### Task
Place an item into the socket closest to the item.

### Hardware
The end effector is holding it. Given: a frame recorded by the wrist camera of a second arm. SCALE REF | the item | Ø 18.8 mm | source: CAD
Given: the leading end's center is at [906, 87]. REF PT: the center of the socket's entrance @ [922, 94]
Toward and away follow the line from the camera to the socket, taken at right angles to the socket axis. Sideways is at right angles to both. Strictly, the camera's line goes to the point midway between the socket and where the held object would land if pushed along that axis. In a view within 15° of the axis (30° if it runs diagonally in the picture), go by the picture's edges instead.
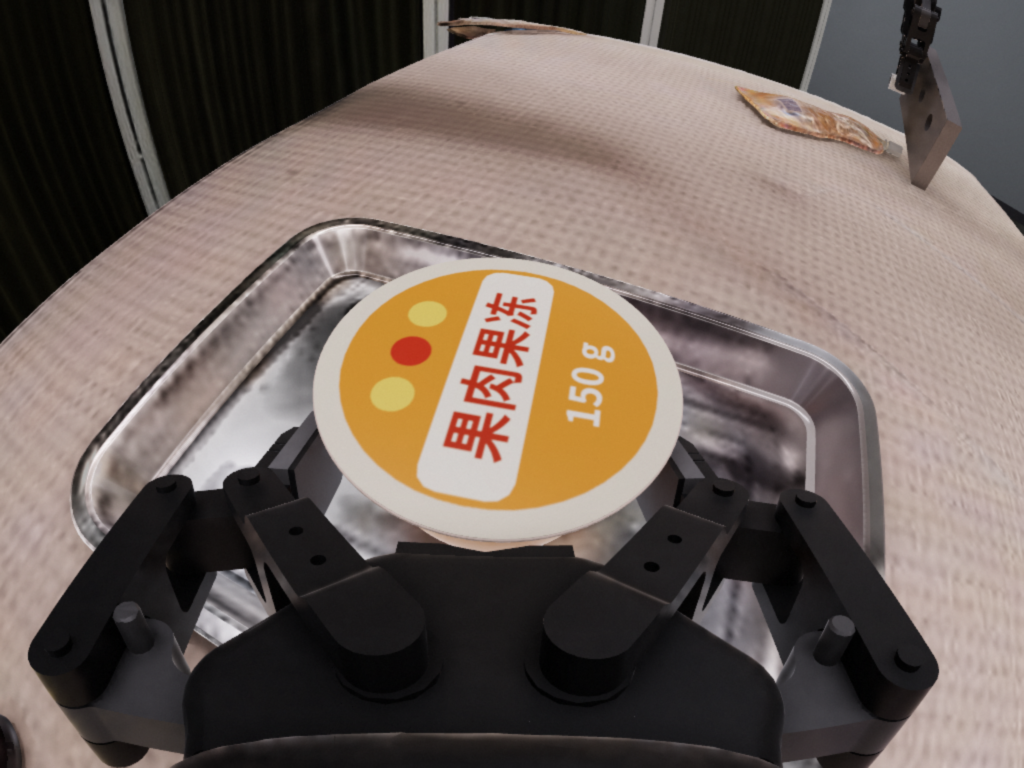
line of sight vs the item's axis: 84°
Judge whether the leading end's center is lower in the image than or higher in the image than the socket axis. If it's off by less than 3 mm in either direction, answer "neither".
neither
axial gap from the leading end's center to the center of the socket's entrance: 19.8 mm
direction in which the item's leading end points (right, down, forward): [0.83, 0.41, -0.38]
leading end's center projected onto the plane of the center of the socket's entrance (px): [921, 95]
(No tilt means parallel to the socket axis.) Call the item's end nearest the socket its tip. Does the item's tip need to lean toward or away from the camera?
It needs to lean away from the camera.
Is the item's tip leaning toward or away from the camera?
It's leaning toward the camera.
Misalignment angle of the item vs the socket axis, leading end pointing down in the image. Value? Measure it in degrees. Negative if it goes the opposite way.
-2
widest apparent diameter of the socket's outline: 17 px
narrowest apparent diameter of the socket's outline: 5 px
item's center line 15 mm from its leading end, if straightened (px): [894, 82]
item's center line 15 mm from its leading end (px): [894, 82]
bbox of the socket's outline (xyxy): [918, 87, 925, 102]
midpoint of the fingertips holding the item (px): [903, 83]
